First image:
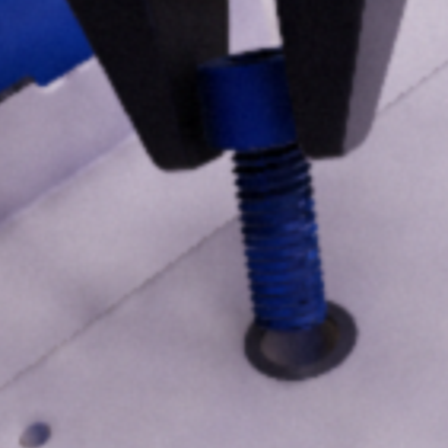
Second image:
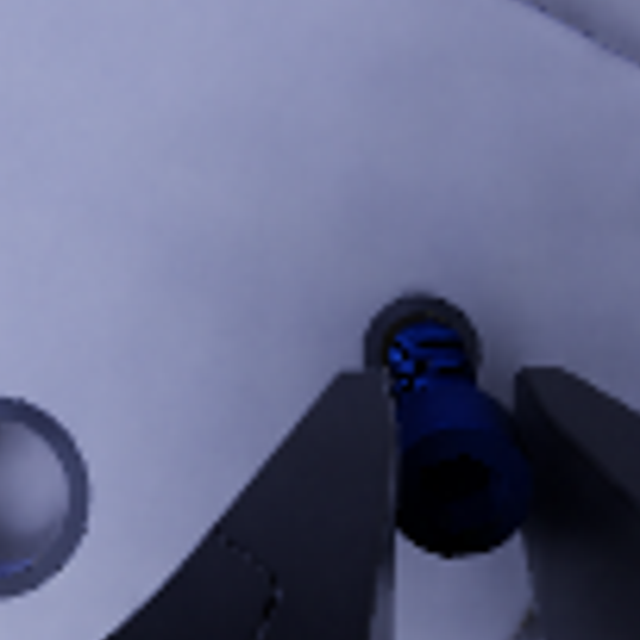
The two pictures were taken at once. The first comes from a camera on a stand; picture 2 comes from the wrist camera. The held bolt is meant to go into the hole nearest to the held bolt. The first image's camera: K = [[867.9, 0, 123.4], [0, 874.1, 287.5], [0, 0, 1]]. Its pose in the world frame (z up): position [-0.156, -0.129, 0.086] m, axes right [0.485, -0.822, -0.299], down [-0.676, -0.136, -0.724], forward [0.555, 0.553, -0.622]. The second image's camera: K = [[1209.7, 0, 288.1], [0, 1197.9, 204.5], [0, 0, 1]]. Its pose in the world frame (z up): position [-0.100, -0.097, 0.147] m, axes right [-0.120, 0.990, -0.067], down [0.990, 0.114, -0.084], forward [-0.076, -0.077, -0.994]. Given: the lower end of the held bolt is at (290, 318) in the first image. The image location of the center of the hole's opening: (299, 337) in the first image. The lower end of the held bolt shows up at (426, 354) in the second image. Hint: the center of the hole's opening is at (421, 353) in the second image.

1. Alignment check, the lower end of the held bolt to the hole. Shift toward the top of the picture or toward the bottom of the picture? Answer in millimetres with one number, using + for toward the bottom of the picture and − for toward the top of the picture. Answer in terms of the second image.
0

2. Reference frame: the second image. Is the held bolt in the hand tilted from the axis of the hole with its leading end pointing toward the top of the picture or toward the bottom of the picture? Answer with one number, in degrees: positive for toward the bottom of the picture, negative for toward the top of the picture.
-22

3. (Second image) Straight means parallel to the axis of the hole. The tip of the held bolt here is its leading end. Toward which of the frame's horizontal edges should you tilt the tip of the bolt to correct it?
Toward the bottom edge
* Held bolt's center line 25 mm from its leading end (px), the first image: (261, 90)
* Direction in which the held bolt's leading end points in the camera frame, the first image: [0.18, 0.93, 0.33]
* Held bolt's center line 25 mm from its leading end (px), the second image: (455, 472)
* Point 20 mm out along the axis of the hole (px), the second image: (430, 361)
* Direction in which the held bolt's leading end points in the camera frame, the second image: [0.01, -0.29, 0.96]
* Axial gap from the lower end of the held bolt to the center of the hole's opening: 3 mm
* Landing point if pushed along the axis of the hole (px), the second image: (425, 352)
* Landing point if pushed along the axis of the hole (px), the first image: (295, 337)

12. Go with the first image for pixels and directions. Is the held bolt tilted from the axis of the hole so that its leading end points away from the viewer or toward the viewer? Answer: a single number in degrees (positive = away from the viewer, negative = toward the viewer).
-21

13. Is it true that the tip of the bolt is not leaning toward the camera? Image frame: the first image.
No
